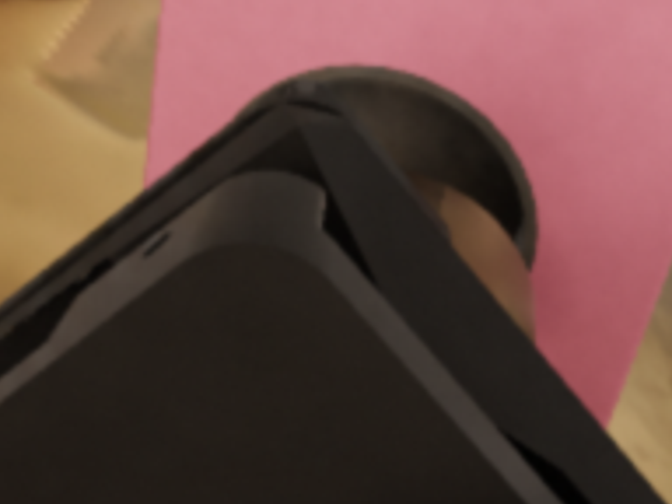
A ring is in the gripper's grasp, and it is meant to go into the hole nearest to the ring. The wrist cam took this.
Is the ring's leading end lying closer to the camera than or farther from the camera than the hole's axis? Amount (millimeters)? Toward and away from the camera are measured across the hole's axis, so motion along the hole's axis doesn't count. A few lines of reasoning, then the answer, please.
Leading end at (377, 305), hole at (366, 224)
Gap along the axis ≈ 10.8 mm
Pushed straight in, it lands at (386, 273)
Its miss has a component of 39.9 px farther from the camera
Scale that way ≈ 4.52 px/mm
Offset = 39.9 / 4.52 = 8.8 mm
Answer: Farther, 8.8 mm
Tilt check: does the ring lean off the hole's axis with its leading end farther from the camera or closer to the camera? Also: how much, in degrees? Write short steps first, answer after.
Leading end at (377, 305)
10 mm back along its center line: (368, 338)
If it were straight, that would be at (367, 339)
The difference has a component of 0.8 px closer to the camera
At about 4.75 px/mm, that's 0.8 / 4.75 = 0.2 mm
Its tail end leans asin(0.2 / 10) = 1° that way, so its leading end points farther from the camera
Answer: Farther, 1 degree
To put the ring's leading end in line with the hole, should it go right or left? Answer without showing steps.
Left
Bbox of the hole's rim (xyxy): [215, 78, 523, 352]
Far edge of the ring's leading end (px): (337, 420)
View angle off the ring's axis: 35 degrees
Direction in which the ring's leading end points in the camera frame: [0.17, -0.40, 0.90]
